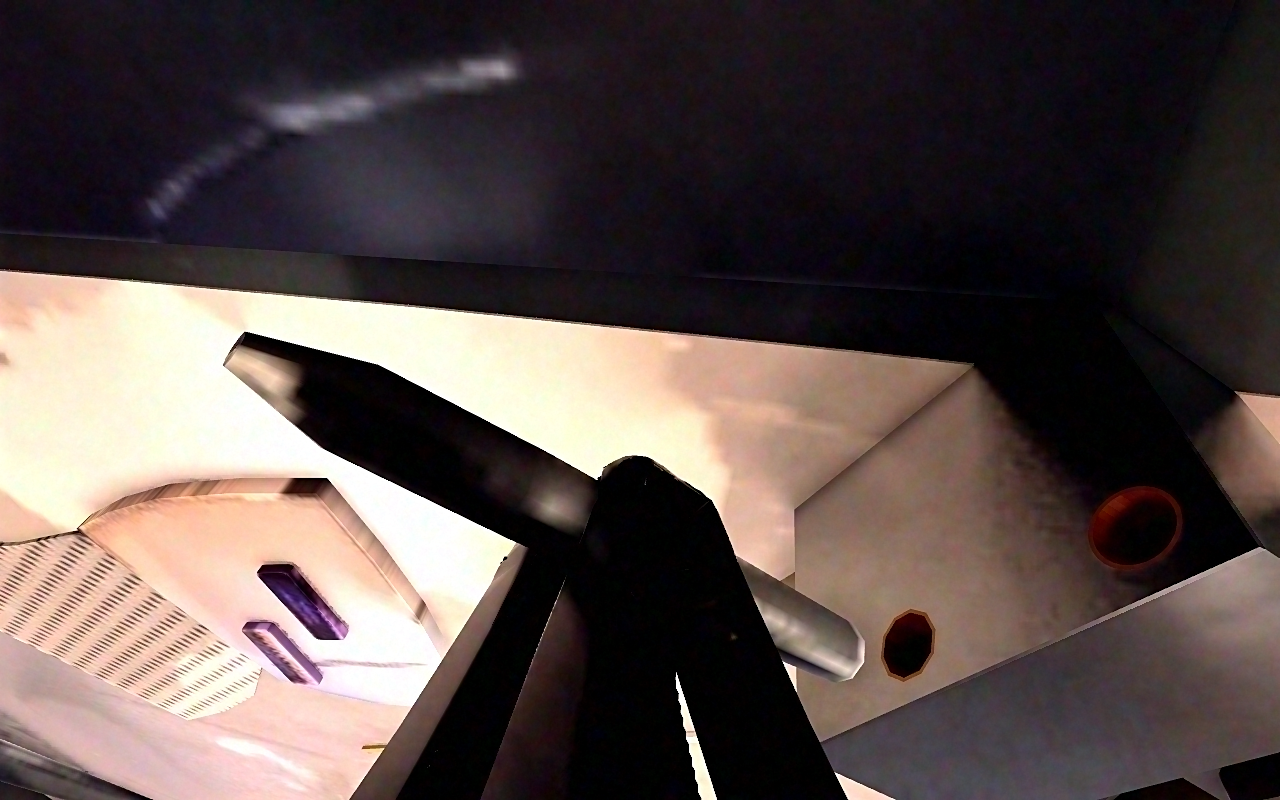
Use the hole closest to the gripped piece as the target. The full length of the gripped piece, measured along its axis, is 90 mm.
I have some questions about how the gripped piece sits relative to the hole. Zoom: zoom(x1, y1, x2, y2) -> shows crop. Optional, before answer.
zoom(700, 490, 1010, 800)
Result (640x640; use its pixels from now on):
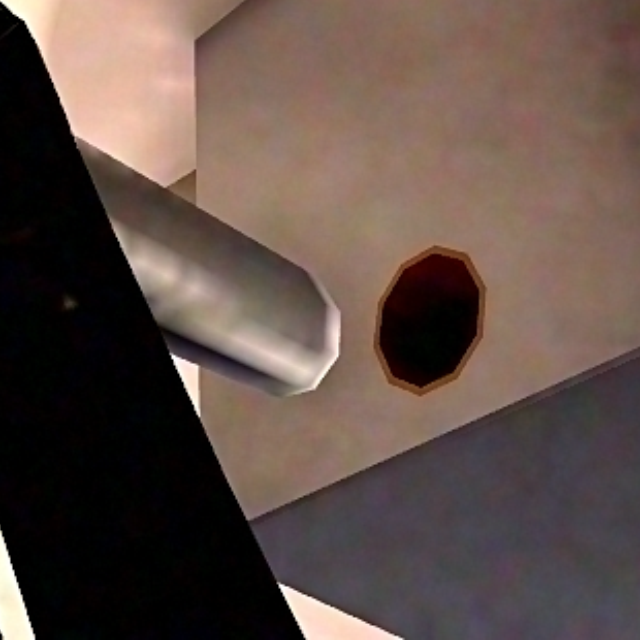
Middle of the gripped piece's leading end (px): [281, 330]
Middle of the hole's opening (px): [427, 318]
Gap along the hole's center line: 14.3 mm
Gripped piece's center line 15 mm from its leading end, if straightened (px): [116, 247]
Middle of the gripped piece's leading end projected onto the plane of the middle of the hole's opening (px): [429, 404]
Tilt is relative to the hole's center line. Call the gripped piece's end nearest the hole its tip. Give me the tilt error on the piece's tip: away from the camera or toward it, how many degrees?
Away from the camera, 25°
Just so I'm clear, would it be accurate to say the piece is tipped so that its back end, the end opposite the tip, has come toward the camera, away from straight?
Yes
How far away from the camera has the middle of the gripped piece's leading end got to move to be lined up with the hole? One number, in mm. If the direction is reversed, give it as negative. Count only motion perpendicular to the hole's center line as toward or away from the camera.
+3.5
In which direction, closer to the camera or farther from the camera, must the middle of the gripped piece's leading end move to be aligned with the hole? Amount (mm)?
Farther, 3.5 mm
